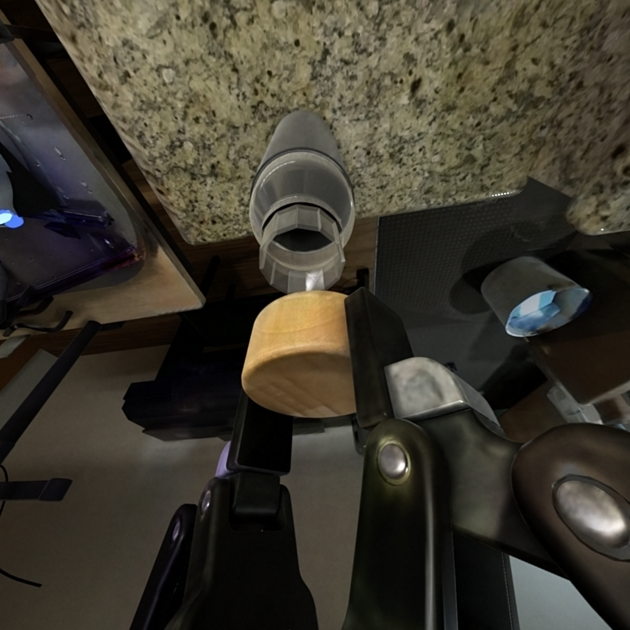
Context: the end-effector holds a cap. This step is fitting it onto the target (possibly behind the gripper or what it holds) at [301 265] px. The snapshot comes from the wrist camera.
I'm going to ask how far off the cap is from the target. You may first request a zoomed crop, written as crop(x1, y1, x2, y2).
crop(150, 190, 430, 470)
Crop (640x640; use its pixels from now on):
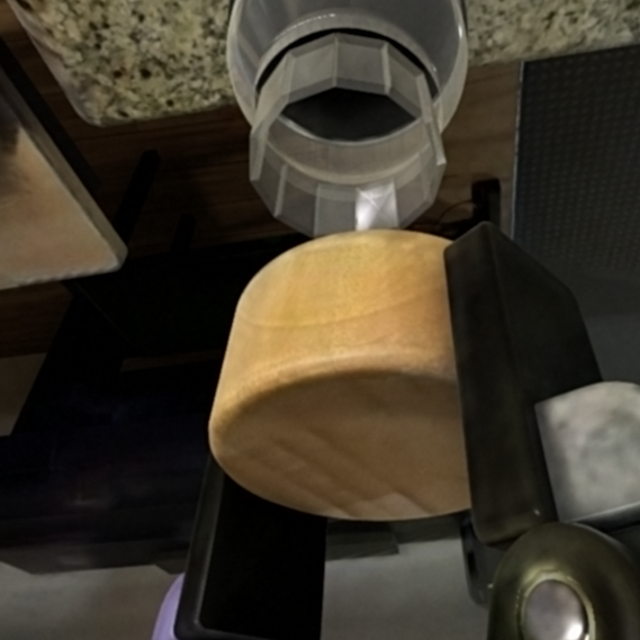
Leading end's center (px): x=379, y=335
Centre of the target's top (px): x=346, y=171
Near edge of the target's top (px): x=342, y=76
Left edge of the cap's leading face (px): x=238, y=335
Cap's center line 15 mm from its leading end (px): x=380, y=411
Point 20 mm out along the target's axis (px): x=345, y=232
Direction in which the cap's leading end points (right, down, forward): [0.00, -0.72, 0.69]
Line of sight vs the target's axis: 35.3°
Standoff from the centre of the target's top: 41.1 mm
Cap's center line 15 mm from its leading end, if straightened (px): x=383, y=412
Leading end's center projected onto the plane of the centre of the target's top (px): x=373, y=190
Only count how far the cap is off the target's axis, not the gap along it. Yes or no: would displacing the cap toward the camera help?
Yes
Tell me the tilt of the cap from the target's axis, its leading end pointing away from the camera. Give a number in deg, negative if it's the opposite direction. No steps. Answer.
+1.4
